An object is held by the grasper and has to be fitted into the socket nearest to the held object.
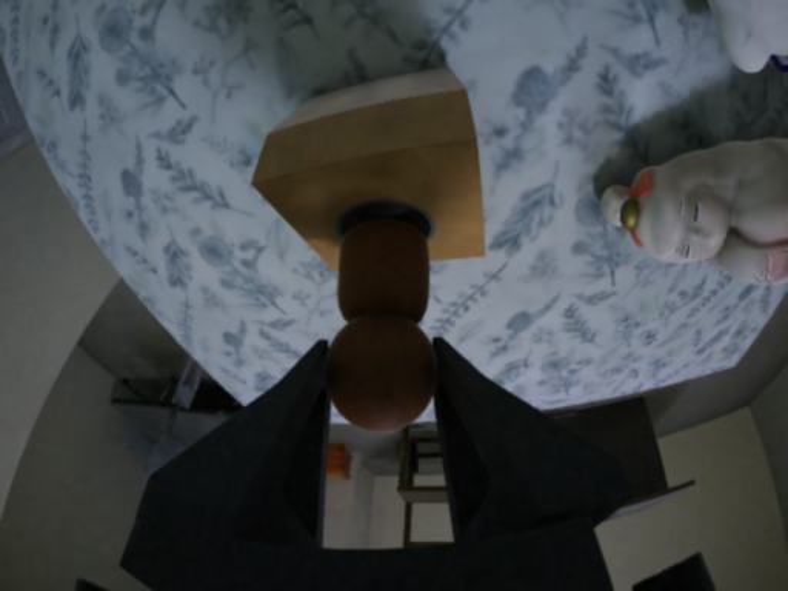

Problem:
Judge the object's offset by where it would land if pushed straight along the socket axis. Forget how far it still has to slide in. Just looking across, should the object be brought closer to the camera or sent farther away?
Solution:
closer

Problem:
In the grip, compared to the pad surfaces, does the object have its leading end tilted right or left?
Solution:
right
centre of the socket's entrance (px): (385, 229)
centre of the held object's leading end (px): (384, 240)
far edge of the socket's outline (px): (384, 251)
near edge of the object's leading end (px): (385, 217)
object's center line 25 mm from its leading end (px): (382, 305)
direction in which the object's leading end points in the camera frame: [0.02, -0.93, 0.36]
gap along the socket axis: 3.4 mm
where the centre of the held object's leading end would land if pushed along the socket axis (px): (385, 232)
